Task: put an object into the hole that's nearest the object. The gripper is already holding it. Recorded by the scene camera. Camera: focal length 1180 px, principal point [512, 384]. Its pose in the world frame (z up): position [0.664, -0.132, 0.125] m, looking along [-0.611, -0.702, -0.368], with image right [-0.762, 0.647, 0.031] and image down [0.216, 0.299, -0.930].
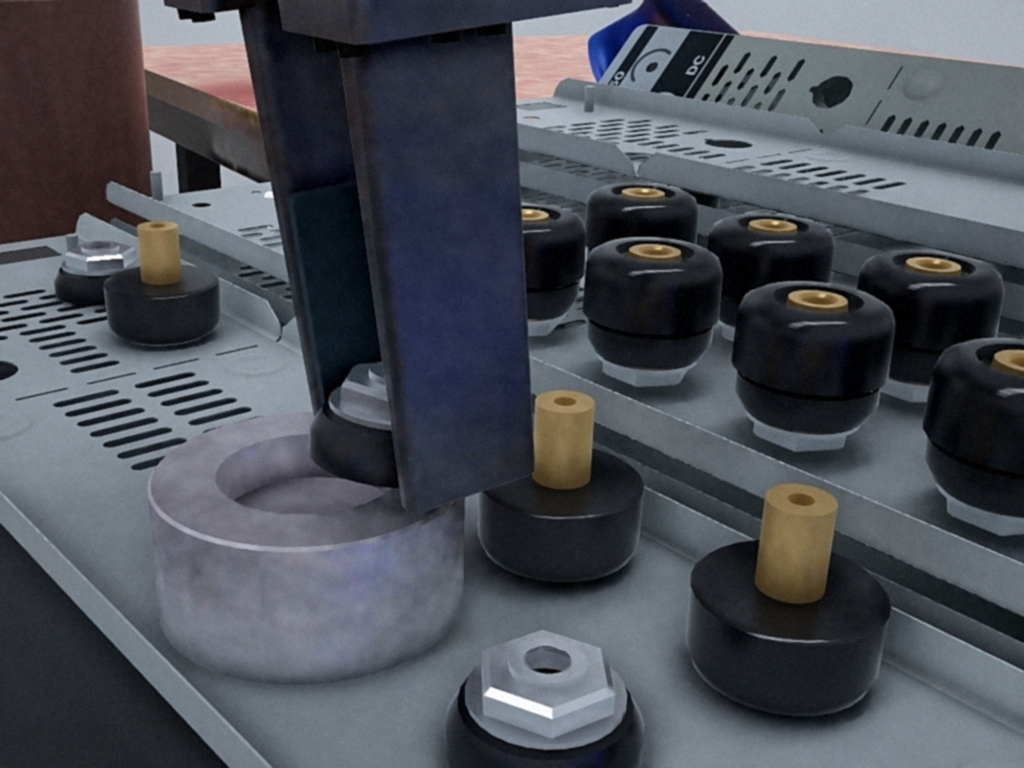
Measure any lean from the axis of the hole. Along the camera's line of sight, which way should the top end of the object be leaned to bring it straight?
Toward the camera

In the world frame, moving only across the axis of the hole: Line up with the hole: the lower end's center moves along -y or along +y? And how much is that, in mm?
12 mm -y

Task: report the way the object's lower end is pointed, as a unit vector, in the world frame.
[0.10, 0.01, -0.99]

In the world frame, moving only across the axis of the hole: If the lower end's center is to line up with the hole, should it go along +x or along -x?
+x

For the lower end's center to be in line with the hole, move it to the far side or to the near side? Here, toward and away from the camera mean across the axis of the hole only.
Far side

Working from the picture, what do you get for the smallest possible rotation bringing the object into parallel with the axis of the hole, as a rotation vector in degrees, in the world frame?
[0, 6, 0]

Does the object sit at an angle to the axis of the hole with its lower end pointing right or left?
Left

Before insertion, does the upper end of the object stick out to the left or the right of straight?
right

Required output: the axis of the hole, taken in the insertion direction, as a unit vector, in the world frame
[0.00, 0.00, -1.00]

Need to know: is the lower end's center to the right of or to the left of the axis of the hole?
Right

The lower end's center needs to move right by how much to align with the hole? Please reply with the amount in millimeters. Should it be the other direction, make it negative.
-15

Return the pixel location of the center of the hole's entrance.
[309, 471]

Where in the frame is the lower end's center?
[396, 454]

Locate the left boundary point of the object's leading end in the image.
[308, 450]

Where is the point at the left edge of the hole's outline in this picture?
[215, 474]

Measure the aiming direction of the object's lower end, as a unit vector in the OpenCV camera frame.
[-0.11, 0.95, 0.30]

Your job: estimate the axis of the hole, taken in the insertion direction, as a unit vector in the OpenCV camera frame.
[-0.03, 0.93, 0.37]

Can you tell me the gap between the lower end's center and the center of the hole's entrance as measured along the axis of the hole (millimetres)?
5

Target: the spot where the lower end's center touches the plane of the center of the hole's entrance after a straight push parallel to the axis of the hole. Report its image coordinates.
[396, 480]
